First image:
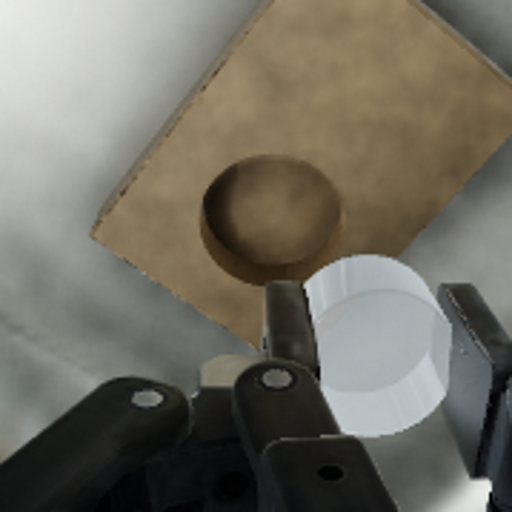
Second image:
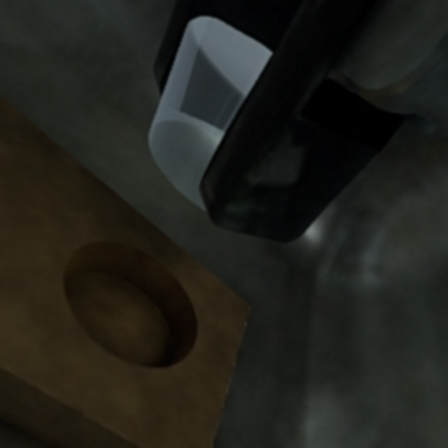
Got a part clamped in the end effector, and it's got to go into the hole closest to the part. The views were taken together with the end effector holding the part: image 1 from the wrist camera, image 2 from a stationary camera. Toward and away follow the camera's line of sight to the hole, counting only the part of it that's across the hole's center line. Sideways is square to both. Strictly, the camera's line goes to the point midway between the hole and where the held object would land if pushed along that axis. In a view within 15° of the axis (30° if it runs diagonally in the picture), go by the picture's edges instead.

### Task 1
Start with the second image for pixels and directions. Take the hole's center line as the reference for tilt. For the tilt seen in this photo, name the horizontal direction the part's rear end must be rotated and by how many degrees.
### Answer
Right, 8°
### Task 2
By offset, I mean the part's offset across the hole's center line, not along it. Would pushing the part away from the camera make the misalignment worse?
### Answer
Yes
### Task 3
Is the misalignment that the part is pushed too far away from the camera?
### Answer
Yes
